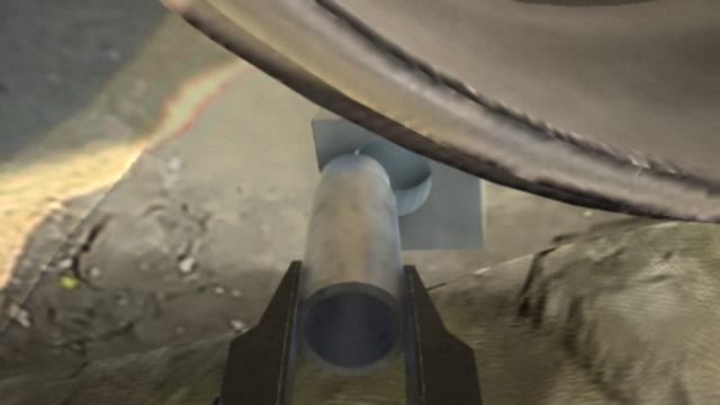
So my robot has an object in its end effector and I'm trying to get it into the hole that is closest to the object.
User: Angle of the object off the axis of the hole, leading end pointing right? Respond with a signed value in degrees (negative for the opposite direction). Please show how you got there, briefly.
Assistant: Leading end at (353, 186)
50 mm back along its center line: (352, 266)
If it were straight, that would be at (318, 263)
The difference has a component of 32.9 px right
At about 3.74 px/mm, that's 32.9 / 3.74 = 8.8 mm
Its back end leans asin(8.8 / 50) = 10° that way, so its leading end points left
So: -10
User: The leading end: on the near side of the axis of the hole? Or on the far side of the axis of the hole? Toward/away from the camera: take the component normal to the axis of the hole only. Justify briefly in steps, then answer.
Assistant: Leading end at (353, 186), hole at (388, 178)
Gap along the axis ≈ 3.7 mm
Pushed straight in, it lands at (355, 182)
Its miss has a component of 16.1 px to the far side
Scale that way ≈ 2.7 px/mm
Offset = 16.1 / 2.7 = 6.0 mm
So: far side
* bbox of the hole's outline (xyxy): [346, 138, 431, 216]
